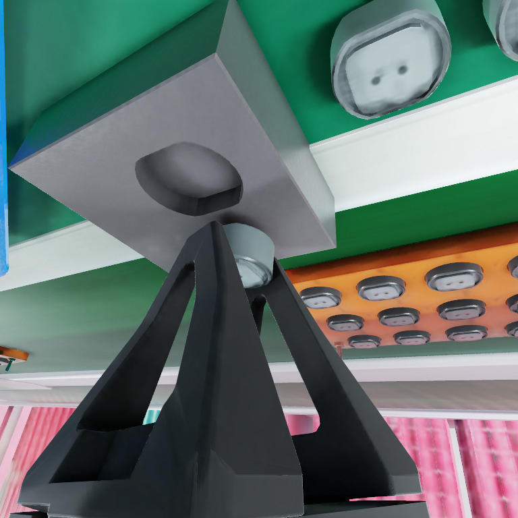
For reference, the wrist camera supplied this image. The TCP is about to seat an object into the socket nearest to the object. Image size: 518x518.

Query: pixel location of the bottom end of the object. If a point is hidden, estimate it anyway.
[235, 243]
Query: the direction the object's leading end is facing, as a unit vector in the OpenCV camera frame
[0.09, -0.87, 0.48]
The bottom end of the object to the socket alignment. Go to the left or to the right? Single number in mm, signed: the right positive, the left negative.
-17.9
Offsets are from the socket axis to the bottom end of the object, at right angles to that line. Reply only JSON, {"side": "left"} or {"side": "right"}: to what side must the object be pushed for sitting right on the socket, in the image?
{"side": "left"}
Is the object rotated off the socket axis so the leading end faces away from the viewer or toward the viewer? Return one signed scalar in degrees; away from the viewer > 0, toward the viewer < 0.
-1
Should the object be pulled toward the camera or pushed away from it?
pulled
